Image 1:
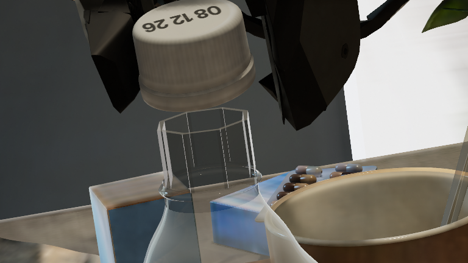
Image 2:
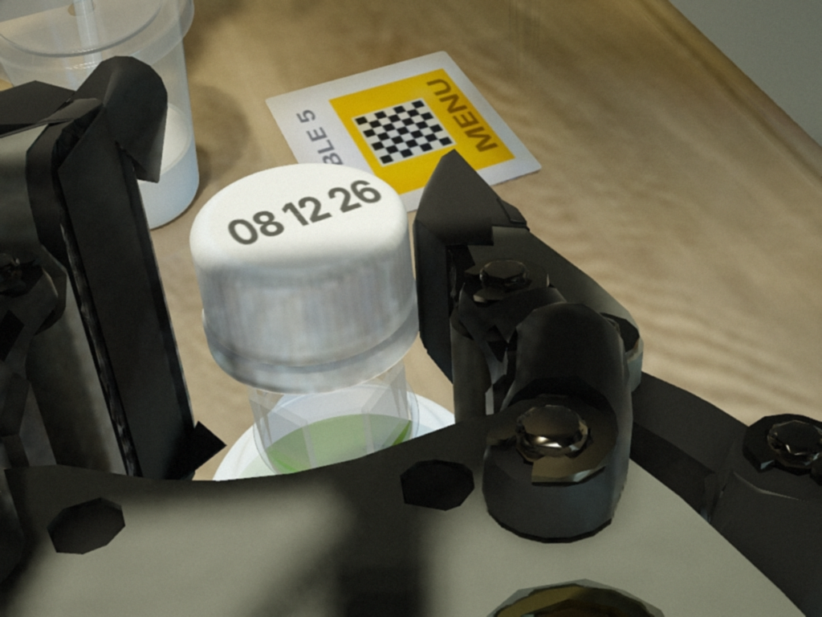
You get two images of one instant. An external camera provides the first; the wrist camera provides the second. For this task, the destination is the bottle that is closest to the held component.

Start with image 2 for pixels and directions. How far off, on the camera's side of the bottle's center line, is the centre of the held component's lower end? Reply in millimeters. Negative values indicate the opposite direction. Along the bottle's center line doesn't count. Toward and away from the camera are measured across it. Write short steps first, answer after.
Image 2: leading end at [315, 329], bottle at [321, 356]
Image 1: leading end at [199, 87], bottle at [202, 120]
Let g be the gap along the axis, d the offset away from image 2's camera, and s the offset to the right in image 2
s ≈ -0.2 mm
In image 2 it looks 4.2 mm out along the axis: 0.61 g + 0.8 d = 4.2
In image 1 it looks 9.2 mm out along the axis: 0.97 g - 0.24 d + 0.02 s = 9.2
Solving: g = 9.1 mm, d = -1.7 mm
Answer: +1.7
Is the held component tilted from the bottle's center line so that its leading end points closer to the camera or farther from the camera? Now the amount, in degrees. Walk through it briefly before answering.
Leading end at [315, 329]
20 mm back along its center line: [298, 219]
If it were straight, that would be at [298, 238]
The difference has a component of 20.4 px farther from the camera
At about 5.19 px/mm, that's 20.4 / 5.19 = 3.9 mm
Its top leans asin(3.9 / 20) = 11° that way, so its leading end points closer to the camera
Answer: 11 degrees closer
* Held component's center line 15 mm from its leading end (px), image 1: [189, 37]
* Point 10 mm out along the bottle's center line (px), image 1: [197, 85]
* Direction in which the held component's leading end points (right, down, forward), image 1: [0.16, 0.89, 0.44]
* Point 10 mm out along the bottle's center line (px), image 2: [314, 317]
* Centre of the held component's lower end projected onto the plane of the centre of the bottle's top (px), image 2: [322, 364]
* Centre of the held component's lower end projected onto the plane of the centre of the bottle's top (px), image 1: [203, 118]
